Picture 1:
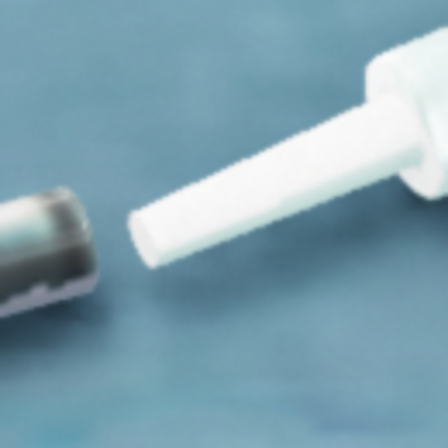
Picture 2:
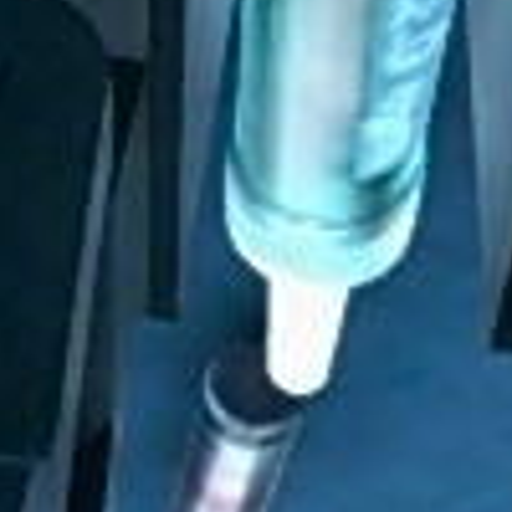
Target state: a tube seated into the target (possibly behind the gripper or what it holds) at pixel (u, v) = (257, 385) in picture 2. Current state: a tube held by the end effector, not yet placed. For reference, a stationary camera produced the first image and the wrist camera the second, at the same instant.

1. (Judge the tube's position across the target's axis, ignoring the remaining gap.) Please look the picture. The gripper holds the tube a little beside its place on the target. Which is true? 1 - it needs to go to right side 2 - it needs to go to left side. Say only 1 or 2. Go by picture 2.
2
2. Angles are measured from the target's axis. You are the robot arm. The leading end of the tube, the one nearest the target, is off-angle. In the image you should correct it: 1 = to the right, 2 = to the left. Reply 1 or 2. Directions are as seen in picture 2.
2
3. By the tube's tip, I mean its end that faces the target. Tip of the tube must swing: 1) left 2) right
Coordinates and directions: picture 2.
1
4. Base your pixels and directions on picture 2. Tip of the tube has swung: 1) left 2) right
2
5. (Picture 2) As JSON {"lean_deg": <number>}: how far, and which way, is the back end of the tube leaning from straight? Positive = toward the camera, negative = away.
{"lean_deg": 6}
